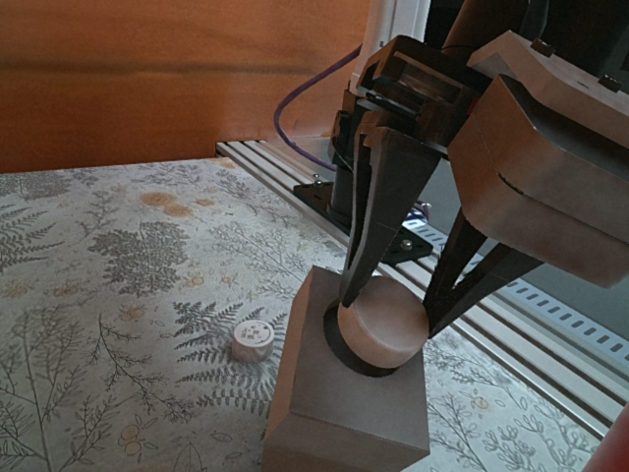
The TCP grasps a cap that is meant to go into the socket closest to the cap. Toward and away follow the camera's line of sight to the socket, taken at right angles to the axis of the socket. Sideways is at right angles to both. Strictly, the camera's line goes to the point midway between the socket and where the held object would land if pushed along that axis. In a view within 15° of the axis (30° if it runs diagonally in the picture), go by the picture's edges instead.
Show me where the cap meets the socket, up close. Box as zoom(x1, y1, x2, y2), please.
zoom(280, 230, 460, 410)
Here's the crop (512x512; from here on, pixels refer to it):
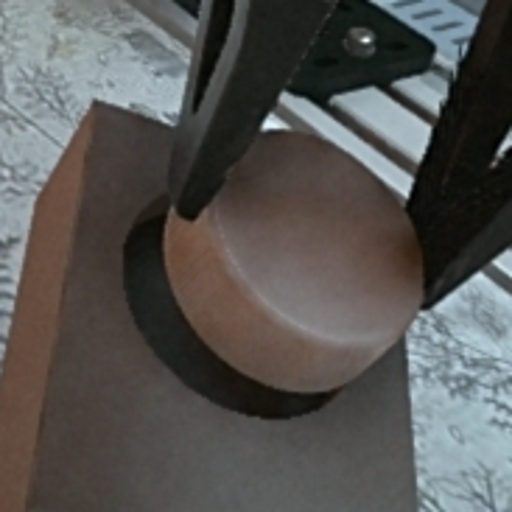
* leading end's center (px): (275, 273)
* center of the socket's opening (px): (243, 293)
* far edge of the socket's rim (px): (304, 224)
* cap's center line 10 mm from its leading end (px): (305, 244)
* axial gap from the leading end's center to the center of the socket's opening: 4.4 mm
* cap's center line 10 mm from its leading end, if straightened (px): (304, 241)
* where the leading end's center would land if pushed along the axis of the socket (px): (262, 287)

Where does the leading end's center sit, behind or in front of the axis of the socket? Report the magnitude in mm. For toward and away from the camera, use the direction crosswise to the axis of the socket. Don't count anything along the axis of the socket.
3.8 mm behind

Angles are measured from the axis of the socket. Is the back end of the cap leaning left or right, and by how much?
Right, 2.8°

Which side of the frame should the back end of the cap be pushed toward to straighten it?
Left

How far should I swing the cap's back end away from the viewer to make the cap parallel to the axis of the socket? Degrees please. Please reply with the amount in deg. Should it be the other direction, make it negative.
1.2
